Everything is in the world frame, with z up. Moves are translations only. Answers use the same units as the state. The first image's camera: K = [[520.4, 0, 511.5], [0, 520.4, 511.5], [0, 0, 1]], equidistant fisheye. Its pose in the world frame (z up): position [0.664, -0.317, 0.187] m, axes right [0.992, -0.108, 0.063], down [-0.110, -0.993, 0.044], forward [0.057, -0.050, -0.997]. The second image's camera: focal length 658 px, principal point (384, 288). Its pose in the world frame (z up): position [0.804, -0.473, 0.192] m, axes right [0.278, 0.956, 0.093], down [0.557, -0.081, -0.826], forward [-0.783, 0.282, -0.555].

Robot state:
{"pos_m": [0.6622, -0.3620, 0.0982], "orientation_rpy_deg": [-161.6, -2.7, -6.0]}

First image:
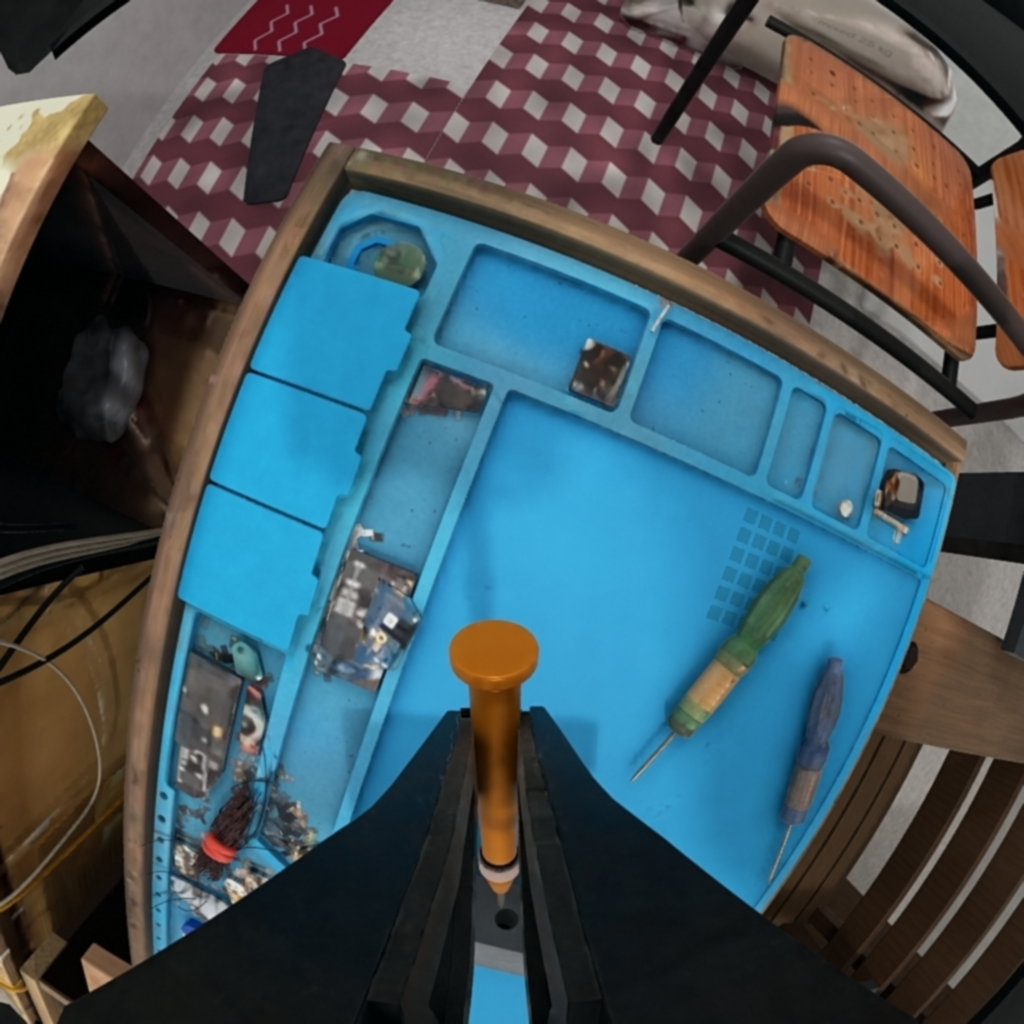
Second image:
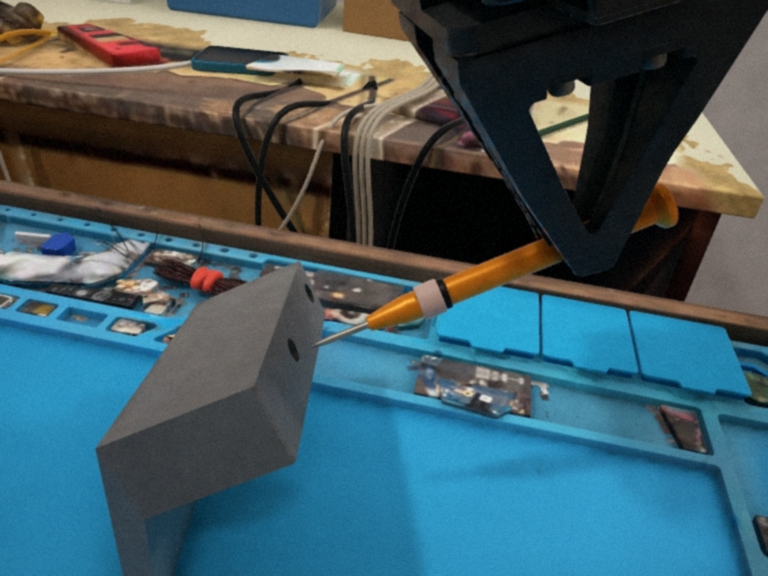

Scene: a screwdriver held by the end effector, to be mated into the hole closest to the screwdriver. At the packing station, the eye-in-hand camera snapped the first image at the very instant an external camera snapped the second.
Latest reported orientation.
[-161.6, -2.7, -6.0]

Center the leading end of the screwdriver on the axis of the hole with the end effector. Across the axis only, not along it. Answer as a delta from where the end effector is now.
[0.0016, -0.0016, 0.0025]

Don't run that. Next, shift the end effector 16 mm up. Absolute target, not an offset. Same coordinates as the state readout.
[0.6622, -0.3620, 0.1142]
